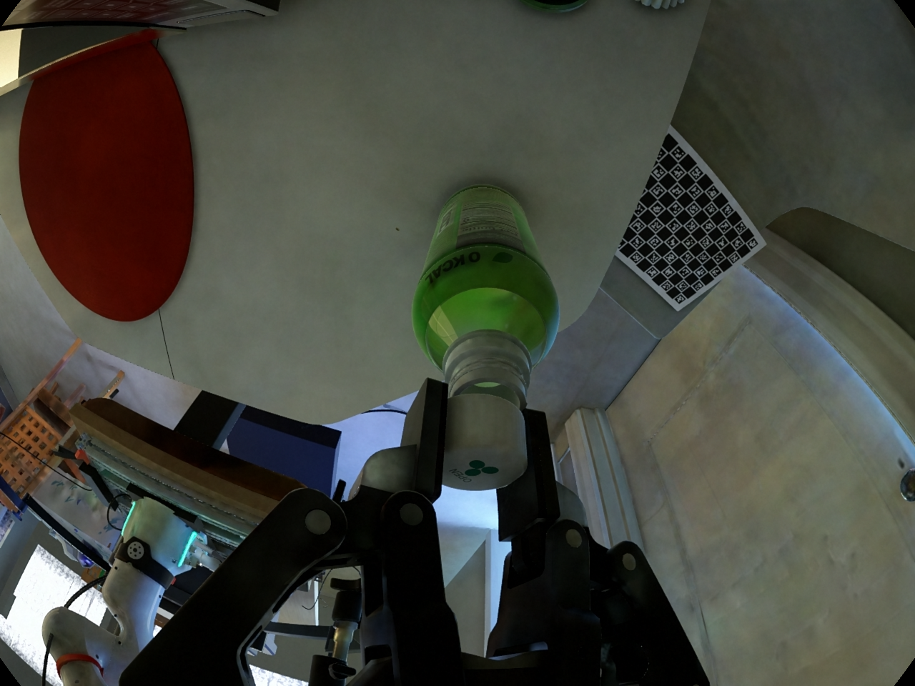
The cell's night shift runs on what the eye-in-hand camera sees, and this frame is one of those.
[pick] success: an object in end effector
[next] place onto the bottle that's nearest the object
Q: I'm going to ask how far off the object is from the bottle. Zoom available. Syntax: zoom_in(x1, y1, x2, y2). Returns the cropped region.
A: zoom_in(370, 320, 570, 520)
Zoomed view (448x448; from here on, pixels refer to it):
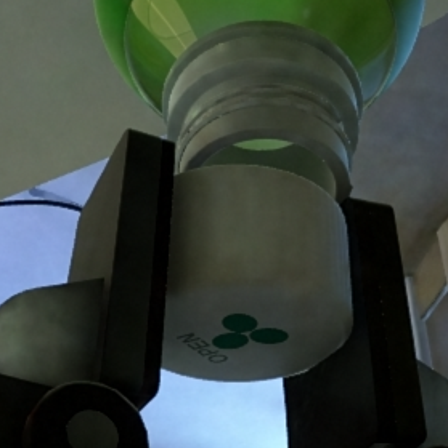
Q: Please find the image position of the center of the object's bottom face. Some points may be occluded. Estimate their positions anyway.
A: (236,227)
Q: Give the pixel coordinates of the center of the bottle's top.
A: (264,195)
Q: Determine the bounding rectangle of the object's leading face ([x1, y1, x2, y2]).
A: [127, 159, 345, 282]
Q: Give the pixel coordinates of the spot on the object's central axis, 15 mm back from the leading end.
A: (235,323)
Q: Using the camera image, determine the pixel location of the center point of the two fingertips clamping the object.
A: (232,207)
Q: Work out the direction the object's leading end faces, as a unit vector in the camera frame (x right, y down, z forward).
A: [0.04, -0.69, 0.72]
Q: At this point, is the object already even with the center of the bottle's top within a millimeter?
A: no
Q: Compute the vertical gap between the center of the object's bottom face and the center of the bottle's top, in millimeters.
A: 7 mm
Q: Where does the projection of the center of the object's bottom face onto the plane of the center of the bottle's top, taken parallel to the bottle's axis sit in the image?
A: (237,194)
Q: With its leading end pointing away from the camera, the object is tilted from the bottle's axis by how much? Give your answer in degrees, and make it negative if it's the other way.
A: -10
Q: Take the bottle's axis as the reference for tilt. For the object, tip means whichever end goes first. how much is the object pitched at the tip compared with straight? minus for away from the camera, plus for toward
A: +10°
